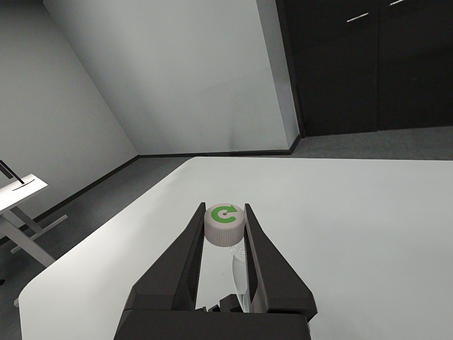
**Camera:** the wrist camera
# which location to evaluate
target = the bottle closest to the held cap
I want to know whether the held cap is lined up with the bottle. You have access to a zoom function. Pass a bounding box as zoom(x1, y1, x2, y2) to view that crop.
zoom(190, 190, 290, 290)
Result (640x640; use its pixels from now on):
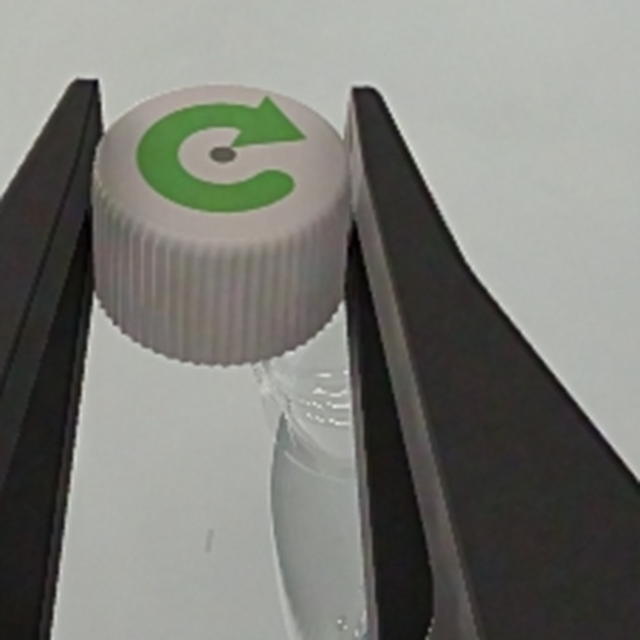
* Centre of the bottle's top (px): [338, 286]
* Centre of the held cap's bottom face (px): [219, 266]
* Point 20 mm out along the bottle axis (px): [289, 175]
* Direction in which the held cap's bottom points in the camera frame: [-0.03, 0.91, 0.42]
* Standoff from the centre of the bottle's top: 0.0133 m
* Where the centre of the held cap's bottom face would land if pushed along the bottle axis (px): [255, 337]
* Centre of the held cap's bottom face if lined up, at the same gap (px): [306, 214]
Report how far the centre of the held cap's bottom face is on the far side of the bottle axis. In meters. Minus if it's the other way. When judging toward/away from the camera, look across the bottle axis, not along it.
-0.0012
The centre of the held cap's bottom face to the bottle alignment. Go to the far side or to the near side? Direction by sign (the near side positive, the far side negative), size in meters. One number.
-0.0012
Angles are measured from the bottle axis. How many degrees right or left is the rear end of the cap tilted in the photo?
22° right.
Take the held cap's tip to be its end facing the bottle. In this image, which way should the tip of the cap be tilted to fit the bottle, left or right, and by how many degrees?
Right, 22 degrees
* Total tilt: 22°
